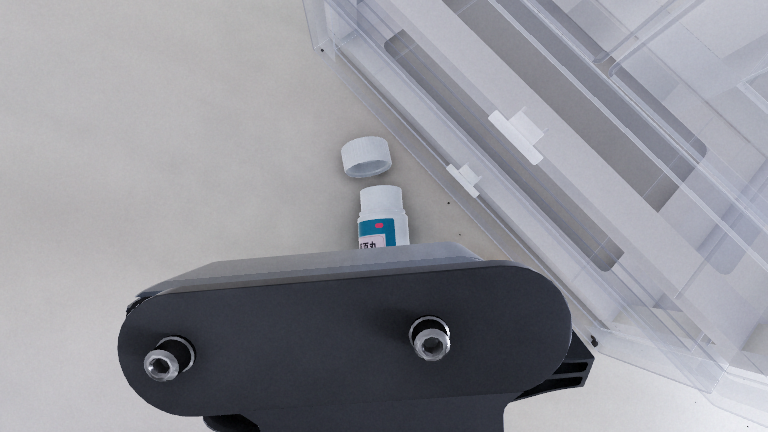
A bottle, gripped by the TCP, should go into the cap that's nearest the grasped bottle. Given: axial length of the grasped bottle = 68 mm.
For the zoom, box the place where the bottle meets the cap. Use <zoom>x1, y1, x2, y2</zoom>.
<zoom>320, 130, 450, 260</zoom>
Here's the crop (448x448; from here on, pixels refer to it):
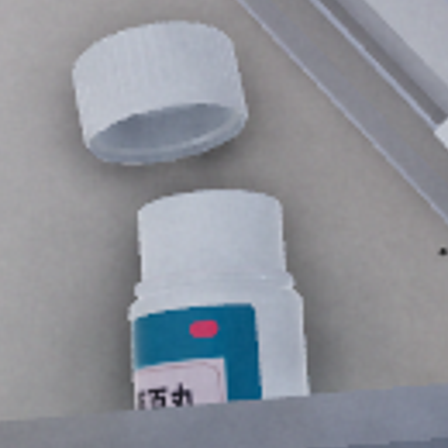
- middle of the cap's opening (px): [167, 135]
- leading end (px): [209, 211]
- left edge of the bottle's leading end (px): [139, 216]
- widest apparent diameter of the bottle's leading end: 141 px
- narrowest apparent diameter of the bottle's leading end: 37 px
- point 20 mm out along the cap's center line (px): [185, 223]
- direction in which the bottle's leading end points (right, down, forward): [-0.07, -0.98, 0.17]
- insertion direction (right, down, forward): [-0.20, -0.97, 0.16]
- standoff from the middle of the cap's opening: 18.0 mm
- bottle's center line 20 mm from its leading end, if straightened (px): [227, 300]
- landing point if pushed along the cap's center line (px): [193, 133]
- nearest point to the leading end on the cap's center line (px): [183, 214]
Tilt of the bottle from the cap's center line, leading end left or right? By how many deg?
7° right
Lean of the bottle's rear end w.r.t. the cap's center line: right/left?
left
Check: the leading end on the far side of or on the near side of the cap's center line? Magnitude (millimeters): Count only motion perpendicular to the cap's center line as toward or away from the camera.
Can't tell exactly from this view: somewhere between 4.0 mm to the near side and 6.0 mm to the far side. A closer look or another angle would help.
